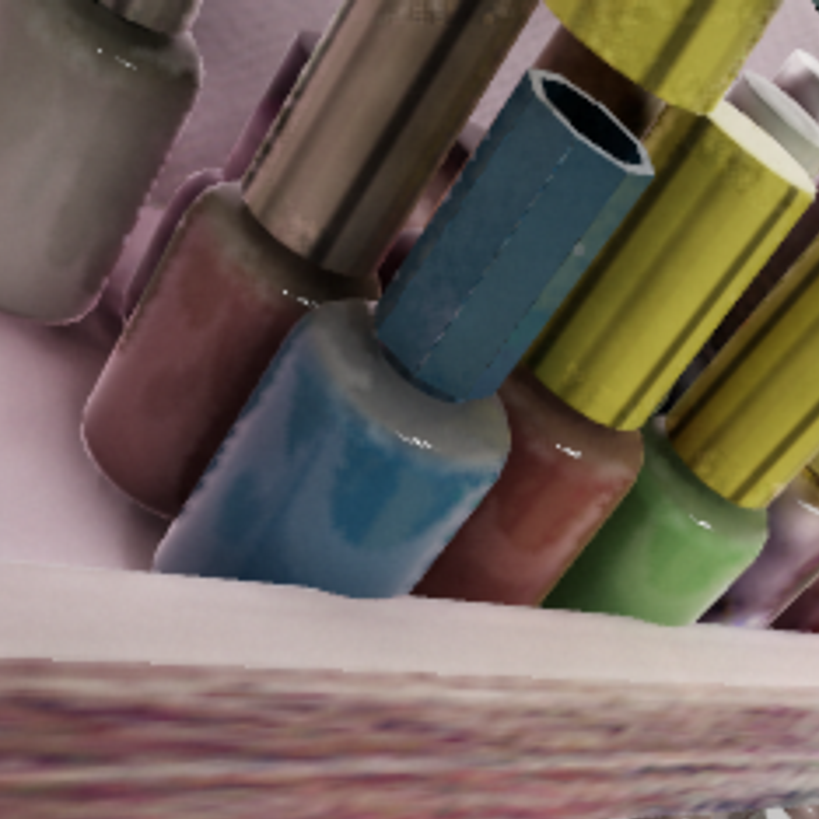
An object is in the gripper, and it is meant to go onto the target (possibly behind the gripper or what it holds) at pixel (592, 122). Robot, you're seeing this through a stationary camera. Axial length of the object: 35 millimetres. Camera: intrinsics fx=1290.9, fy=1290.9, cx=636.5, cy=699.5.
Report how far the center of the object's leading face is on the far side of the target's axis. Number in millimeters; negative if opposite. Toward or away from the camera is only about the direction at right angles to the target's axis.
-2.9
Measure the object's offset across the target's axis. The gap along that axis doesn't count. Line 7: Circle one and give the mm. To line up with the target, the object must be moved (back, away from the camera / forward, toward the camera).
Back, away from the camera, 2.9 mm
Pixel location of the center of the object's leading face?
(624, 46)
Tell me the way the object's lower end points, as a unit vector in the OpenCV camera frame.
[-0.55, 0.64, 0.53]
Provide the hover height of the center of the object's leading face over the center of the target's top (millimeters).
8.2 mm
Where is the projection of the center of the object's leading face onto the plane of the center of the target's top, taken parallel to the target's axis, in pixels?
(575, 117)
